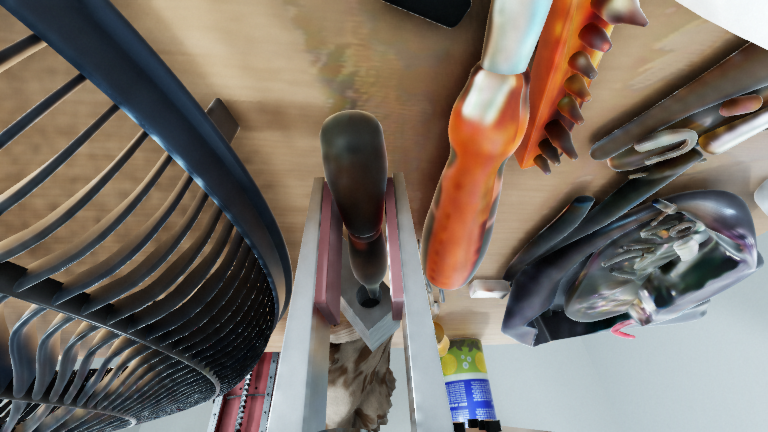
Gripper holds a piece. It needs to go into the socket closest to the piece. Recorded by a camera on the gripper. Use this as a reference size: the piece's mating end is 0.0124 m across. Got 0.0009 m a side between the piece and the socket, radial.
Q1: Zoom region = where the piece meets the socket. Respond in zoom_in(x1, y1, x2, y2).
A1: zoom_in(330, 240, 430, 340)
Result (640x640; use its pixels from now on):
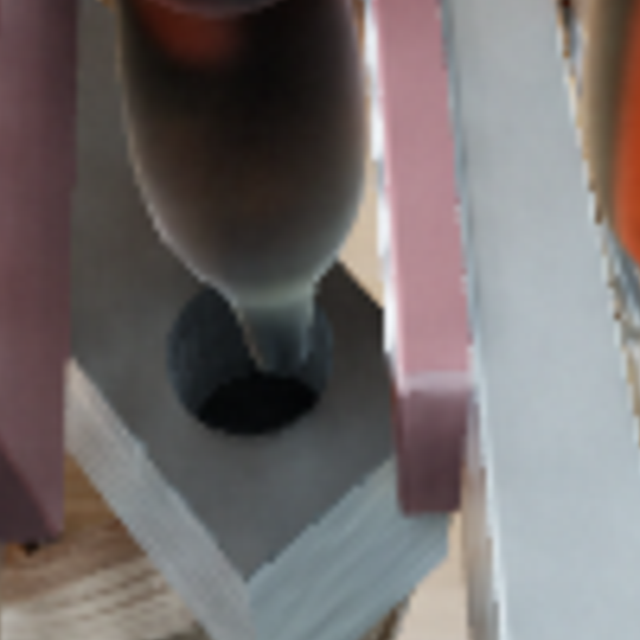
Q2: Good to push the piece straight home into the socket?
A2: No. Tilt the piece's back end 3.5° toward the camera, pivoting on its leading end. Move the piece 2.5 mm left. Then guide it straight in.
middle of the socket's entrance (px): (250, 353)
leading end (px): (280, 354)
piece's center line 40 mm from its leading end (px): (245, 89)
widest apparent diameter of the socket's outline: 170 px
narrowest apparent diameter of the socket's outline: 160 px
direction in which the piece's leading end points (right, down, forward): [0.03, 0.66, 0.75]
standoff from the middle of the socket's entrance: 0.1 mm
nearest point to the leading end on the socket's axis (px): (250, 352)
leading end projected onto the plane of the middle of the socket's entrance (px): (280, 355)
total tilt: 3.6°
